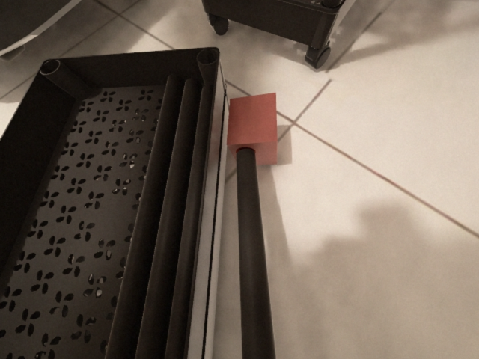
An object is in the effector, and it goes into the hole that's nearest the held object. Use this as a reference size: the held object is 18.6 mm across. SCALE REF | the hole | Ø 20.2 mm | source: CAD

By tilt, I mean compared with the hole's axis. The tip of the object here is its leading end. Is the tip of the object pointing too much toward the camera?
No
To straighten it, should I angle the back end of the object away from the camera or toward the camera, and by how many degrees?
Away from the camera, 11.9 degrees
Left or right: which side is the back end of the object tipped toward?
Right
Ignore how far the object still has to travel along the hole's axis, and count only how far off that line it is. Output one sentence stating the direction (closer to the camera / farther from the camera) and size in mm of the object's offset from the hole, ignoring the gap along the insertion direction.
The object is 4.5 mm closer to the camera.
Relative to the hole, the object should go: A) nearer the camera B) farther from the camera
B
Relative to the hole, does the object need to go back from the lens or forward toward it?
Back from the lens, 4.5 mm.
